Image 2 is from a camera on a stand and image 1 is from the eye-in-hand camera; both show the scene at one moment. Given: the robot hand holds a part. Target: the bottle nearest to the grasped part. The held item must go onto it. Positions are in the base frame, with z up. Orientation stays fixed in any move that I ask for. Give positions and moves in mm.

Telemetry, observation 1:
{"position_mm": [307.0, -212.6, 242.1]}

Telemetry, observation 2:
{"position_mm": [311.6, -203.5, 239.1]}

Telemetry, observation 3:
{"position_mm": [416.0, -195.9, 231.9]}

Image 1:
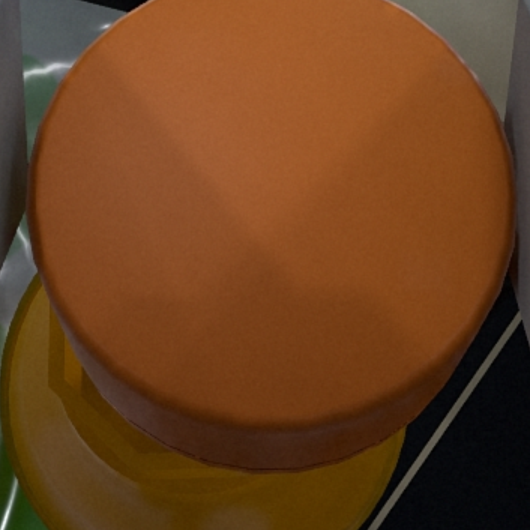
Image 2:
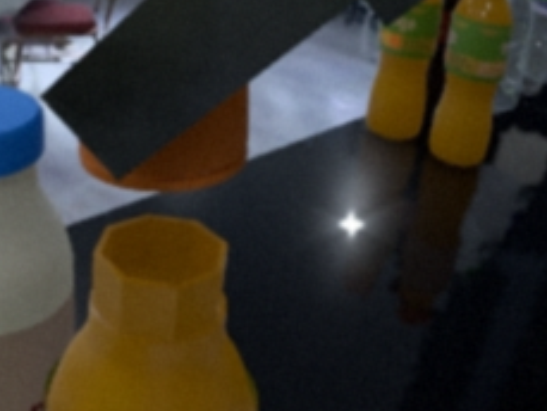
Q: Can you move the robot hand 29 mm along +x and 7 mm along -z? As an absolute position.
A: [445.0, -195.9, 224.9]
